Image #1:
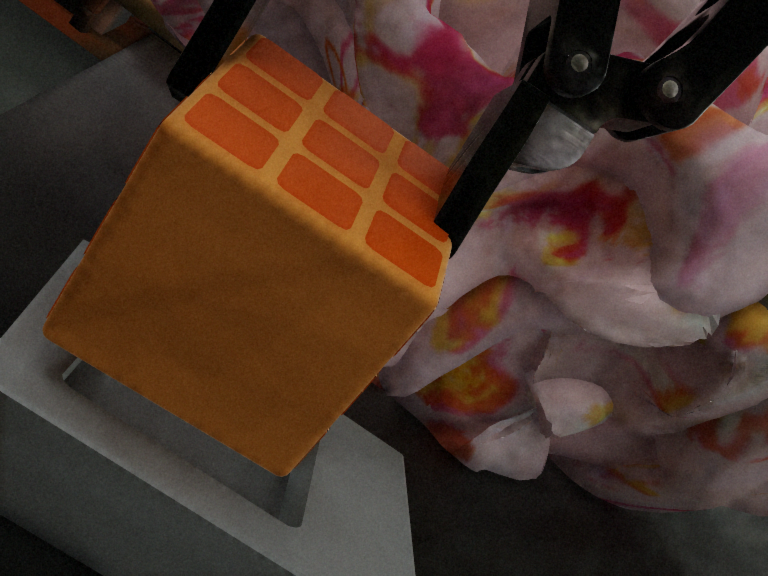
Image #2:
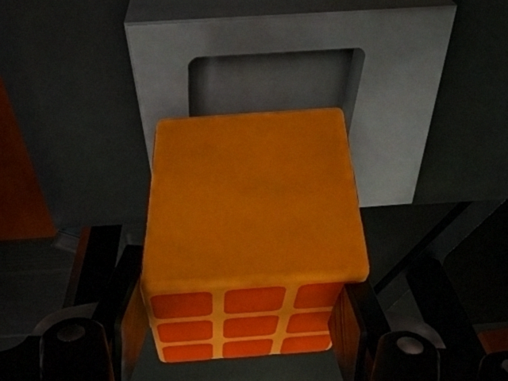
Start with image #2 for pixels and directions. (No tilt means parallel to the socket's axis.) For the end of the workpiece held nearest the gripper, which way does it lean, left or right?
left
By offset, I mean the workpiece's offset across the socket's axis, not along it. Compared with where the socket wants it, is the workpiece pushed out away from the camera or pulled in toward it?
Pushed out
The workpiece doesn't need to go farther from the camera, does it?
No, it doesn't.
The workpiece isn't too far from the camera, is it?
Yes, it is.
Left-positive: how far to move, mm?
-10.9 mm
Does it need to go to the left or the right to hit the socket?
right
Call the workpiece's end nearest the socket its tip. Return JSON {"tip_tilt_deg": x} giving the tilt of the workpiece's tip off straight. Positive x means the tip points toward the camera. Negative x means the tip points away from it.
{"tip_tilt_deg": 14}
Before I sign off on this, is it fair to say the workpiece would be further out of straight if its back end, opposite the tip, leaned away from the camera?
Yes
